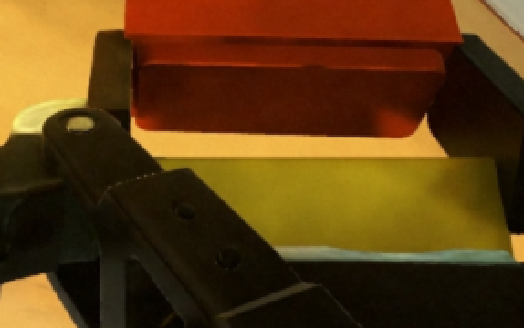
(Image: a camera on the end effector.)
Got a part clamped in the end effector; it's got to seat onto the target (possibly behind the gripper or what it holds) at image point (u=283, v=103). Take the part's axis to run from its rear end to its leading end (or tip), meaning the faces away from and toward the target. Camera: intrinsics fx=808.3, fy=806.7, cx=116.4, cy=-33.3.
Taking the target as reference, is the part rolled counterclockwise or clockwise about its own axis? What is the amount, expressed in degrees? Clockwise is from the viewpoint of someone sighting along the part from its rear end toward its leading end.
0°

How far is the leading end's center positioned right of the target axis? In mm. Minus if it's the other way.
0.0

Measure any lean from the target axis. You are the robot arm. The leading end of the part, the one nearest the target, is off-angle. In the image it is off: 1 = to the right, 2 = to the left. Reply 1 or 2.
1

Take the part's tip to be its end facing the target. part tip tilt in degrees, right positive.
2

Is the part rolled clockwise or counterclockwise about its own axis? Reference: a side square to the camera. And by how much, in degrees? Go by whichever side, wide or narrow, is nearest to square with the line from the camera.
clockwise, 12°

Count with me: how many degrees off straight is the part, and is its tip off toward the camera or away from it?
18 degrees, toward the camera.

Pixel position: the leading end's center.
(290, 171)

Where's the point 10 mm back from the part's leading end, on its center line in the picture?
(295, 226)

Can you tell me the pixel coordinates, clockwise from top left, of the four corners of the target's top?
(136, 61), (453, 70), (412, 140), (133, 132)

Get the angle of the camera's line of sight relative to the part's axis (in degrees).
82°

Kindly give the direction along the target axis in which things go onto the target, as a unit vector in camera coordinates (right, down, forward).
[0.03, -0.76, 0.65]

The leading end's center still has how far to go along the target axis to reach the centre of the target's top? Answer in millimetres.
14.7 mm

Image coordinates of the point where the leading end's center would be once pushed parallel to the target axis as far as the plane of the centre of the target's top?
(282, 102)

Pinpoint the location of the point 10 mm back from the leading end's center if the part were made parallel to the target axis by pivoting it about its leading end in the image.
(296, 222)
